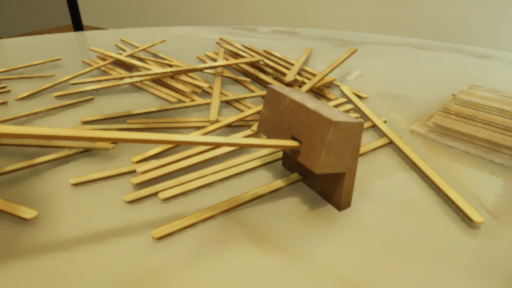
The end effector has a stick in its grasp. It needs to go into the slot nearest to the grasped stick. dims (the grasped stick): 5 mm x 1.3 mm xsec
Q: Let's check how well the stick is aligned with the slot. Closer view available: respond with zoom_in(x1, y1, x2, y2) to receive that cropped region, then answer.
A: zoom_in(230, 90, 330, 190)
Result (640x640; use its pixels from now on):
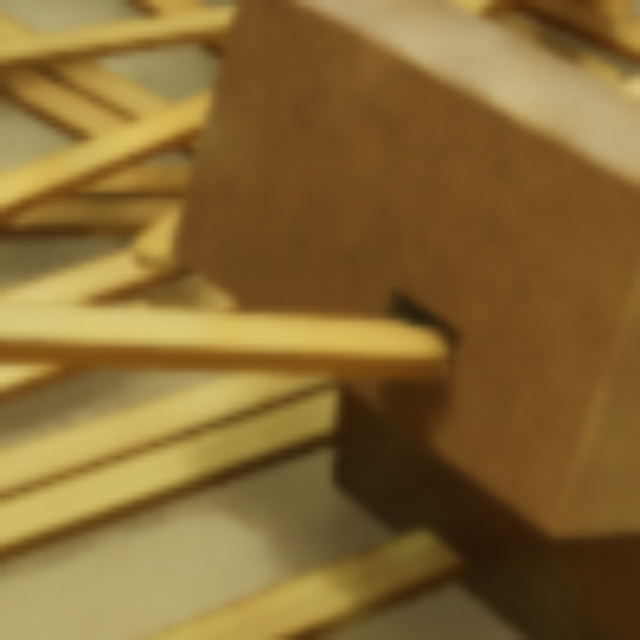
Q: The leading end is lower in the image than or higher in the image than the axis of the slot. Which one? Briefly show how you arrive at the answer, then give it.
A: Leading end at [437, 351], slot at [421, 330]
Gap along the axis ≈ 0.8 mm
Pushed straight in, it lands at [447, 351]
Its miss has a component of 20.5 px down in the image
Scale that way ≈ 17.98 px/mm
Offset = 20.5 / 17.98 = 1.1 mm
Final answer: lower
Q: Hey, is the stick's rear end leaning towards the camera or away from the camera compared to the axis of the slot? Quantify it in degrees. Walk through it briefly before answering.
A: Leading end at [437, 351]
20 mm back along its center line: [118, 336]
If it were straight, that would be at [140, 350]
The difference has a component of 24.6 px away from the camera
At about 11.36 px/mm, that's 24.6 / 11.36 = 2.2 mm
Its rear end leans asin(2.2 / 20) = 6° that way, so its leading end points towards the camera
Final answer: 6° away
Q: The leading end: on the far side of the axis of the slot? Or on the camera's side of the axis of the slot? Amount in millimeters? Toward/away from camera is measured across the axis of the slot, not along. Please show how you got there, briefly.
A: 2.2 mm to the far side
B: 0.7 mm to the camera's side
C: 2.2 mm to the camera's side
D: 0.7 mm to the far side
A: Leading end at [437, 351], slot at [421, 330]
Gap along the axis ≈ 0.8 mm
Pushed straight in, it lands at [447, 351]
Its miss has a component of 27.0 px towards the camera
Scale that way ≈ 12.21 px/mm
Offset = 27.0 / 12.21 = 2.2 mm
Final answer: C
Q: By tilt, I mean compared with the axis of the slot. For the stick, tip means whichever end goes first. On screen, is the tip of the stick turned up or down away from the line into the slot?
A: down
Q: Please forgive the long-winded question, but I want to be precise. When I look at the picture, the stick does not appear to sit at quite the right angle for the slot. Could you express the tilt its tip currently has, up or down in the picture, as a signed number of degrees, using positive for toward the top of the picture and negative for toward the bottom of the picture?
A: -2°
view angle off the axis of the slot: 48°
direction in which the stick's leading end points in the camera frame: [0.87, 0.04, 0.49]
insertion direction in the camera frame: [0.81, 0.00, 0.59]
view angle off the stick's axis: 54°
